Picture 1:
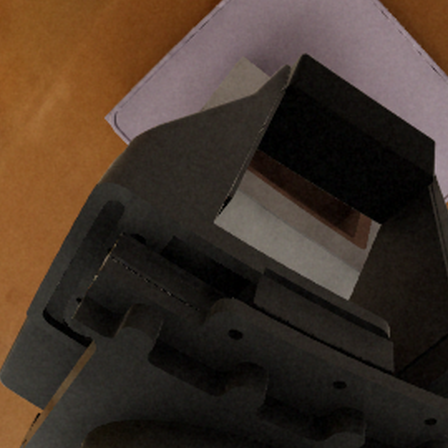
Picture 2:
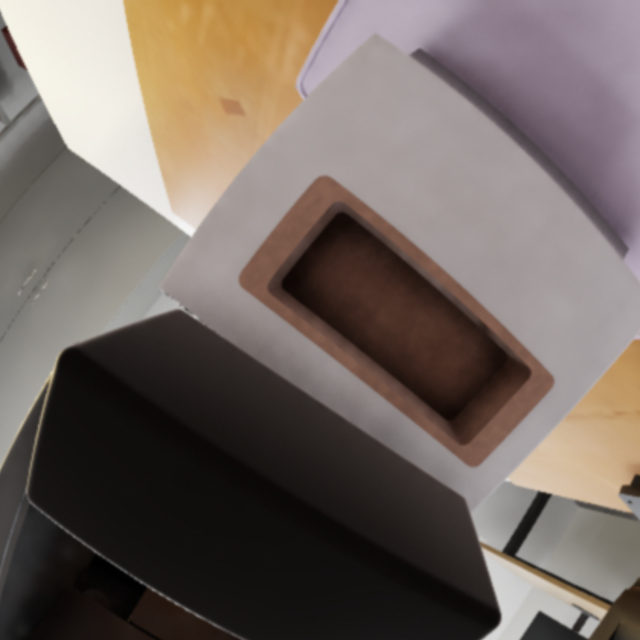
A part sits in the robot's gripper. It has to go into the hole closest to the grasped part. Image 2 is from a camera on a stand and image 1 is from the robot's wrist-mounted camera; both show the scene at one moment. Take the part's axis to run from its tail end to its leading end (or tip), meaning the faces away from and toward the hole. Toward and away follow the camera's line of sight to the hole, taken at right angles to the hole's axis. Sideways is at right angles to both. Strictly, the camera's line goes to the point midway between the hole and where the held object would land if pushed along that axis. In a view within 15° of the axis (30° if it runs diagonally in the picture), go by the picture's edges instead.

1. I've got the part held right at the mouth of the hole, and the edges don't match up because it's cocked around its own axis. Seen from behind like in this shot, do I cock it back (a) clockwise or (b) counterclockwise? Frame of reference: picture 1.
a
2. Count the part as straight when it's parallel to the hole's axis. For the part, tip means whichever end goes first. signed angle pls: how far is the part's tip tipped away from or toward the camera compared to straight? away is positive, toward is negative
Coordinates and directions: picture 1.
+3.2°
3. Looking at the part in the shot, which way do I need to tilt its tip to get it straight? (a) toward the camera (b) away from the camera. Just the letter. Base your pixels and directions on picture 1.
a
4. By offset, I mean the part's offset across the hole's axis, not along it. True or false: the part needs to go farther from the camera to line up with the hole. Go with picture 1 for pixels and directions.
True
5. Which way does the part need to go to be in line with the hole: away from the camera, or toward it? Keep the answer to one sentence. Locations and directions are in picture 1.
It needs to go away from the camera.
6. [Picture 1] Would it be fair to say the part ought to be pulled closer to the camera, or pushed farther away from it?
pushed
